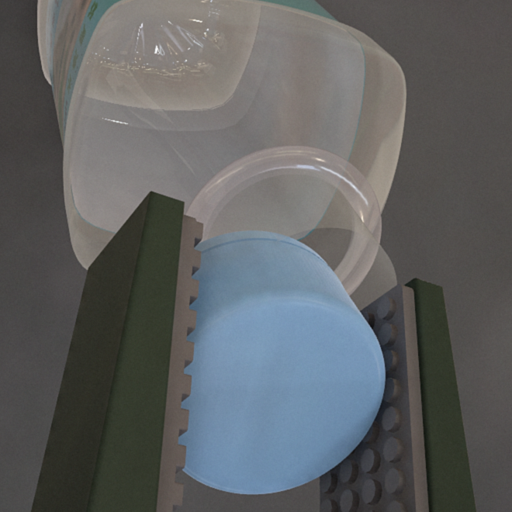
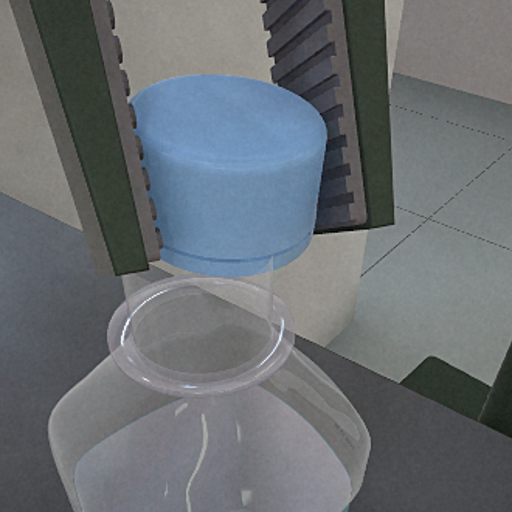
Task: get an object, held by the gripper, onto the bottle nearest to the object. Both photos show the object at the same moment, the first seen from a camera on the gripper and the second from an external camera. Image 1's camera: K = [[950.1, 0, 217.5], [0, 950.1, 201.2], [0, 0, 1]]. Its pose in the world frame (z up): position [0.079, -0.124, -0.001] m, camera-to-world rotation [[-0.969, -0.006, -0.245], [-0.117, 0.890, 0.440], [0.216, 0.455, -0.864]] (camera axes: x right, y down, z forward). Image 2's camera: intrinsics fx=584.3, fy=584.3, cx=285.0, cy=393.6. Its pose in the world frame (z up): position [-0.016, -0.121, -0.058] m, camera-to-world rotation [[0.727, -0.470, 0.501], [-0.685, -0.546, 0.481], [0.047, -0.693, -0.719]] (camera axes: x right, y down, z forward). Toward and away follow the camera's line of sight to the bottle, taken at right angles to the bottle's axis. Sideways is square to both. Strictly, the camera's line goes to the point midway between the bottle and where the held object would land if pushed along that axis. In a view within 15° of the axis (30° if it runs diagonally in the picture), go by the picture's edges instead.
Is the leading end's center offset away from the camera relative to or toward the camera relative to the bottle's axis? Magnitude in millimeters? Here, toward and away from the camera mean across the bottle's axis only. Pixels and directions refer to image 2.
away, 10.2 mm
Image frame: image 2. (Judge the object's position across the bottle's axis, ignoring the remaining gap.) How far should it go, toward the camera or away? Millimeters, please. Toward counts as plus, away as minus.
+10.2 mm
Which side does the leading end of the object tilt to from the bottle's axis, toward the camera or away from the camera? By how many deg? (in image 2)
away, 3.5 deg
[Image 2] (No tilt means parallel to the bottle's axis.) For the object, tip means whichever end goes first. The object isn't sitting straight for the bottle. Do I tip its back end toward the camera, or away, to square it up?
Away
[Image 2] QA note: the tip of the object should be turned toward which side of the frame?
Right
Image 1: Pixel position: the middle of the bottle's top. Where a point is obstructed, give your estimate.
[282, 245]
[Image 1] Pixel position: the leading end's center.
[240, 327]
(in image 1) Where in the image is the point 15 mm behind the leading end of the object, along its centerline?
[267, 385]
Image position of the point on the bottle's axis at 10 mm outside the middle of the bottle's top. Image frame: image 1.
[300, 278]
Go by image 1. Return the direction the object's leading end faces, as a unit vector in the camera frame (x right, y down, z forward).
[-0.22, -0.38, 0.90]
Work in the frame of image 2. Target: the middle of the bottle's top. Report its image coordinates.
[202, 325]
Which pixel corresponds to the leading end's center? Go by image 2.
[224, 221]
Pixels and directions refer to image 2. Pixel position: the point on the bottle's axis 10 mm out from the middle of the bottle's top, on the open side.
[199, 279]
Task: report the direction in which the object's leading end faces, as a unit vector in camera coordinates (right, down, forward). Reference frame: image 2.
[-0.11, 0.65, 0.75]
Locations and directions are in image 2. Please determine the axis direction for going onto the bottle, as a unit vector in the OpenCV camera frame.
[-0.05, 0.69, 0.72]
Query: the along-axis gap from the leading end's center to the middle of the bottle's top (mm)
14.7 mm
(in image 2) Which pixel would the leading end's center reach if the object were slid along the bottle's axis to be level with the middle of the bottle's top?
[226, 290]
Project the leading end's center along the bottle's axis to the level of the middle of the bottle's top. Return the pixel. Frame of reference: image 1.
[218, 275]
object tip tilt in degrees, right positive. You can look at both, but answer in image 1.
-2.0
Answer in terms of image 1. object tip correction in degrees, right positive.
2.0
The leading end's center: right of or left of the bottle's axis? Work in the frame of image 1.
left
